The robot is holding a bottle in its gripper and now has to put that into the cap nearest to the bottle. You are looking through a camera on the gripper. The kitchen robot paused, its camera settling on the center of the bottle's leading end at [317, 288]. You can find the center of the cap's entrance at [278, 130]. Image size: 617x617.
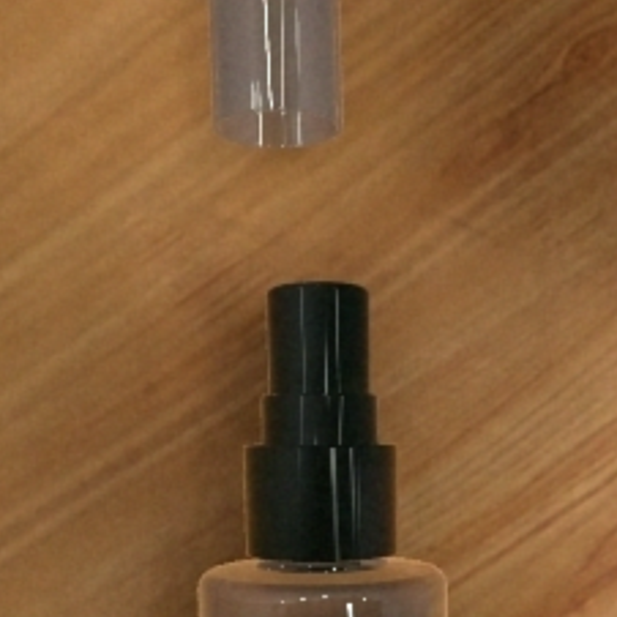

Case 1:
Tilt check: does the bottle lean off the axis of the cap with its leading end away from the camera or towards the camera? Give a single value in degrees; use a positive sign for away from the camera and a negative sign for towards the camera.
+1.2
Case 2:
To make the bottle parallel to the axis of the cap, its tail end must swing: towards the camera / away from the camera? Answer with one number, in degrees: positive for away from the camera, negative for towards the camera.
+1.2
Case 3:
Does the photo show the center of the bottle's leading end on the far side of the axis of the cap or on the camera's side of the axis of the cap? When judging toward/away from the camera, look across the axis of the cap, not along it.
camera's side
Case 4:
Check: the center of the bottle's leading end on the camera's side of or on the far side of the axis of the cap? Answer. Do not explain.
camera's side
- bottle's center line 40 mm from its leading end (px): [322, 569]
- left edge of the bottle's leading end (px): [265, 288]
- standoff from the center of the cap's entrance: 24.2 mm
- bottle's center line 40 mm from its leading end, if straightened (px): [325, 568]
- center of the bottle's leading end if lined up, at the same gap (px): [284, 300]
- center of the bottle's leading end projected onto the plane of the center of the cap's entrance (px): [312, 102]
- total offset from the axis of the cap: 13.4 mm
